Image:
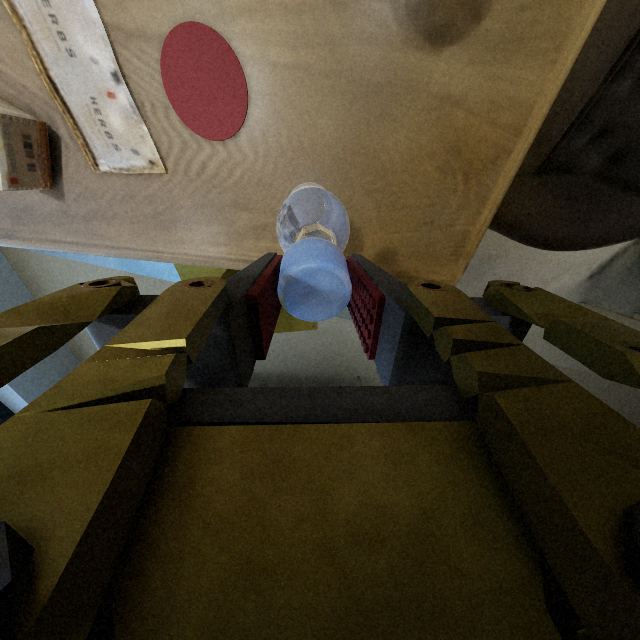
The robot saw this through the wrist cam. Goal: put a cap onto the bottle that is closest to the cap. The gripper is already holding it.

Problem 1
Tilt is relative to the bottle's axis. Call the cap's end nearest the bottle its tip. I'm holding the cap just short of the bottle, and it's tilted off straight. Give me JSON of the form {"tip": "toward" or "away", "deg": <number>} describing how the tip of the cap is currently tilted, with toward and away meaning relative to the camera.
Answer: {"tip": "toward", "deg": 9}
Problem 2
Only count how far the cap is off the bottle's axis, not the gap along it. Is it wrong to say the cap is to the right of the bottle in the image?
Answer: Yes
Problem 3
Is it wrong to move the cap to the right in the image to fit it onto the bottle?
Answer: No
